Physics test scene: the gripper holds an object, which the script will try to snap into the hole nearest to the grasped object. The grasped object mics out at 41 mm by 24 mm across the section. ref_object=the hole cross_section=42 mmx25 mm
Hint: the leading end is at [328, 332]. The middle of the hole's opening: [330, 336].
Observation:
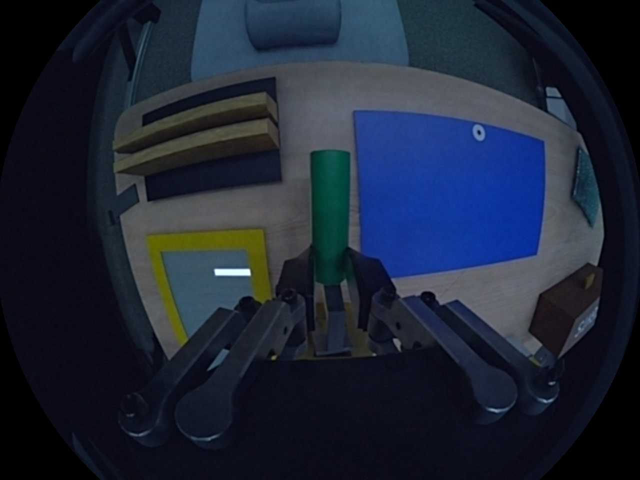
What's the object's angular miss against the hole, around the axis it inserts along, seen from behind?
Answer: 9.8 degrees counterclockwise
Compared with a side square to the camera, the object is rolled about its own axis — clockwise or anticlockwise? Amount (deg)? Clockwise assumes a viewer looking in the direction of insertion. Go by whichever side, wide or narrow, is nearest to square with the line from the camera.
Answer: anticlockwise, 13.0°
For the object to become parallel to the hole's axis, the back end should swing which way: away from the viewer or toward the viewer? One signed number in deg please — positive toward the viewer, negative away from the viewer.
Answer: -2.0
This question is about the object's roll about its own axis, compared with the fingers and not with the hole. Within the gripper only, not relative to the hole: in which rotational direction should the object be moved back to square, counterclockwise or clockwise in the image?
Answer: Clockwise
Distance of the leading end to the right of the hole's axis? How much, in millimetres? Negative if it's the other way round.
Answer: -1.9
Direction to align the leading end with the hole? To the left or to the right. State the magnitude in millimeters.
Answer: right, 1.9 mm
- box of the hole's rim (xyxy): [313, 319, 351, 357]
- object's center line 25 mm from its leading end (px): [328, 303]
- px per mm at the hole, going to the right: 1.4
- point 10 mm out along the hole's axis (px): [331, 326]
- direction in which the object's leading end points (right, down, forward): [0.00, 0.95, 0.31]
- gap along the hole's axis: 6.9 mm
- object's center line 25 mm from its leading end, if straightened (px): [329, 302]
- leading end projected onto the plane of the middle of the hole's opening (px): [328, 339]
